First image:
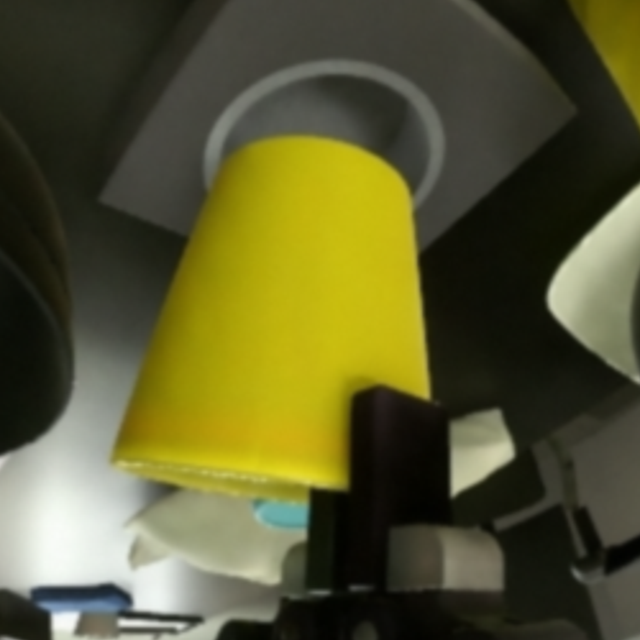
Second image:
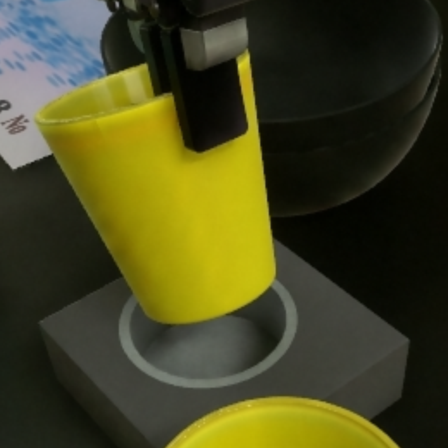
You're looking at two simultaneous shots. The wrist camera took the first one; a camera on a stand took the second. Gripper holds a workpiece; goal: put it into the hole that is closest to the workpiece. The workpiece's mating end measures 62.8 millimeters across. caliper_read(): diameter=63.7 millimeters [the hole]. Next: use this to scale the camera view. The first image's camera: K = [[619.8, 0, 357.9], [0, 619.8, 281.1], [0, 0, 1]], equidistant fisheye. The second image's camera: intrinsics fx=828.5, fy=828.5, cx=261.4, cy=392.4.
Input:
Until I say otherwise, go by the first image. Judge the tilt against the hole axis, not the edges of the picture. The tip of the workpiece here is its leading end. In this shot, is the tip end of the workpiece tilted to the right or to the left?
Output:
It's tilted to the right.

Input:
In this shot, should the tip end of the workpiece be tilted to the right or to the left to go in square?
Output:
It should be tilted to the left.

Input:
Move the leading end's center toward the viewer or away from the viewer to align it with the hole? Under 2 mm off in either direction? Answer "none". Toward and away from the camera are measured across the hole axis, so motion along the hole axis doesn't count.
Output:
none

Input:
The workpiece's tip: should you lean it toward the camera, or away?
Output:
away
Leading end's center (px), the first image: [313, 191]
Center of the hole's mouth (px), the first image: [326, 167]
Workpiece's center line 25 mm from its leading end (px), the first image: [301, 271]
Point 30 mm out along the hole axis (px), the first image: [343, 238]
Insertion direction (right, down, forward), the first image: [-0.18, -0.75, 0.63]
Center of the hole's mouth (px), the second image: [208, 319]
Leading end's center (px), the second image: [210, 291]
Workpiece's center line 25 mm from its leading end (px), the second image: [191, 233]
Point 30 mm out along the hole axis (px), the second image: [201, 263]
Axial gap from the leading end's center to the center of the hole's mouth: 11.0 mm
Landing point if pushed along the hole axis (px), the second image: [212, 310]
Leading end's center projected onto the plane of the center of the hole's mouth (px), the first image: [308, 167]
